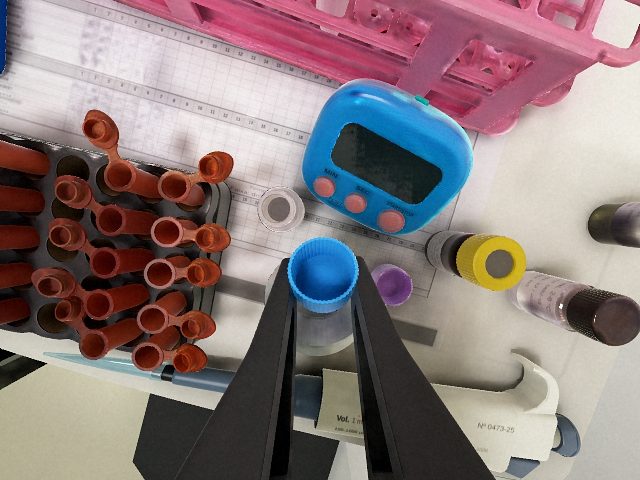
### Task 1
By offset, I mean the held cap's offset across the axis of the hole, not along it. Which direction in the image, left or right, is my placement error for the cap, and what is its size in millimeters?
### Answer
Right, 2.3 mm
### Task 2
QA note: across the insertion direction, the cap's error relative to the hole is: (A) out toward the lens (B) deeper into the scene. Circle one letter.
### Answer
A
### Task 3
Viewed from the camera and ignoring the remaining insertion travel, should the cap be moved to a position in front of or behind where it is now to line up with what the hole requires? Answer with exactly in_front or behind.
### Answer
behind
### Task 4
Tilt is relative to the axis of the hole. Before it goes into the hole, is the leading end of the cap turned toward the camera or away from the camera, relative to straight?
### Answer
away
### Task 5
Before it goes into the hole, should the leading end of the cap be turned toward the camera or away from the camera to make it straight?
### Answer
toward
